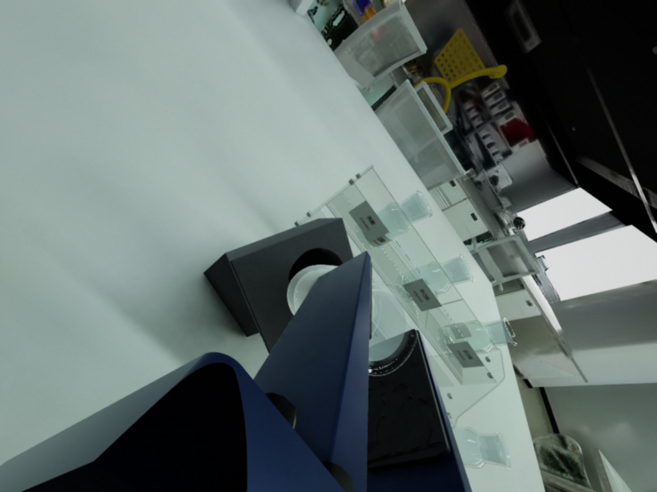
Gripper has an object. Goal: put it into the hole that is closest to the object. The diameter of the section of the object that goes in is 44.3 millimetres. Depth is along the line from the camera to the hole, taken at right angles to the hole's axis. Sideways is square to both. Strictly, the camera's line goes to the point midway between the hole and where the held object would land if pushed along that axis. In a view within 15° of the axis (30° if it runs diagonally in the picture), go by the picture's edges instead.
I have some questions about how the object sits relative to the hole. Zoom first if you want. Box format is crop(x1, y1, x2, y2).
crop(200, 210, 450, 460)
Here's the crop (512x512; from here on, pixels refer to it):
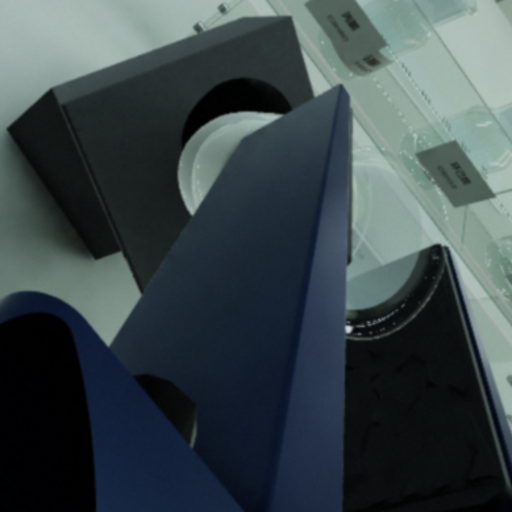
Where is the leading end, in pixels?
(238, 172)
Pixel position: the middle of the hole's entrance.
(242, 141)
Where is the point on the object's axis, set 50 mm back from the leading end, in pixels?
(291, 200)
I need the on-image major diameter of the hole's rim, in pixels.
128 px
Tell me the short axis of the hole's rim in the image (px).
111 px
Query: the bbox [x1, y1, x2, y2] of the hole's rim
[182, 78, 297, 203]
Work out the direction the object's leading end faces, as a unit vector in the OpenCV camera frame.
[-0.33, 0.05, 0.94]
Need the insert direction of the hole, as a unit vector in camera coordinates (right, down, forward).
[-0.45, -0.09, 0.89]
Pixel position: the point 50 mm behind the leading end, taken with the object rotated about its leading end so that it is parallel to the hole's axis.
(313, 223)
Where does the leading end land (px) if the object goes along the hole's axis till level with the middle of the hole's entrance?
(231, 168)
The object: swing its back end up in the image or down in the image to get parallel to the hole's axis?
Down
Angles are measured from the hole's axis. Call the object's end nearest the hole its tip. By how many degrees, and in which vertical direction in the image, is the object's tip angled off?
3° down
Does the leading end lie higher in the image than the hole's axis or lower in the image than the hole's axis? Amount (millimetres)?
Lower, 11 mm
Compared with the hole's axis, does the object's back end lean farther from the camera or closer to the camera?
Closer
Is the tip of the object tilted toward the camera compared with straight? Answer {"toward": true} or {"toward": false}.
{"toward": false}
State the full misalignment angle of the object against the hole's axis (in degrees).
11°
